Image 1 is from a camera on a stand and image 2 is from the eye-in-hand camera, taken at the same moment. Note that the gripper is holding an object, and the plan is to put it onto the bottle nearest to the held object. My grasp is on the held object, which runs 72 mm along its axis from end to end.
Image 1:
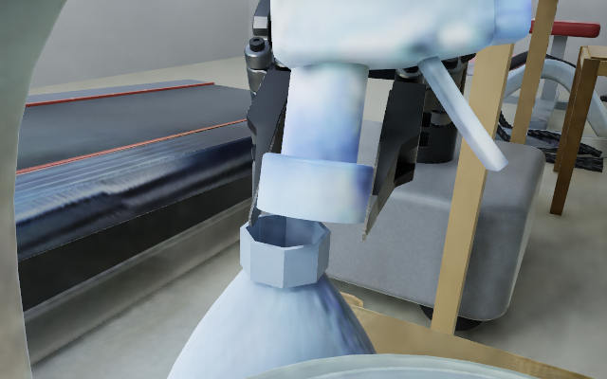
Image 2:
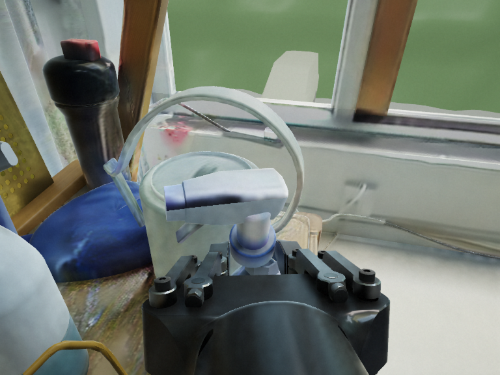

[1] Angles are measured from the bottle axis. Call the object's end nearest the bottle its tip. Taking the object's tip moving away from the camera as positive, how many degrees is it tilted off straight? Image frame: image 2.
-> 17°

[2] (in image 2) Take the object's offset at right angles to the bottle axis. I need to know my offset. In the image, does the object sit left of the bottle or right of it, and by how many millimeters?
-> Left of it, 8.0 mm

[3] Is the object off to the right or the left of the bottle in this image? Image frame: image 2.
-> The left
